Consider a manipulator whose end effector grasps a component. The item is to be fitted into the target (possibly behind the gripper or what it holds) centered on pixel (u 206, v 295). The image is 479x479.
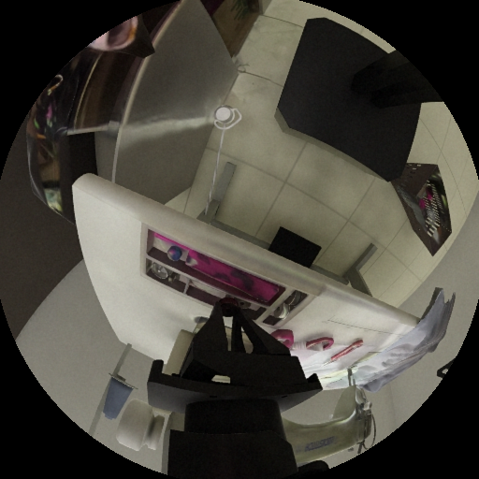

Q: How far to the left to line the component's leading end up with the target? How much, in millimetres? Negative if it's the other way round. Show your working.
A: Leading end at [228, 304], target at [206, 295]
Gap along the axis ≈ 9.7 mm
Pushed straight in, it lands at [229, 297]
Its miss has a component of 23.3 px to the right
Scale that way ≈ 0.95 px/mm
Offset = 23.3 / 0.95 = 24.5 mm
Final answer: 24.5
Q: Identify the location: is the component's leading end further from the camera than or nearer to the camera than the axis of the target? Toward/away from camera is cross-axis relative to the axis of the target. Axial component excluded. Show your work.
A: Leading end at [228, 304], target at [206, 295]
Gap along the axis ≈ 9.7 mm
Pushed straight in, it lands at [229, 297]
Its miss has a component of 4.7 px nearer to the camera
Scale that way ≈ 0.56 px/mm
Offset = 4.7 / 0.56 = 8.4 mm
Final answer: nearer
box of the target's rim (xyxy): [184, 278, 229, 308]
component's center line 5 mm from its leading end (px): [228, 307]
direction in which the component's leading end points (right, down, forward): [-0.05, -0.40, 0.92]
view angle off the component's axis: 45°
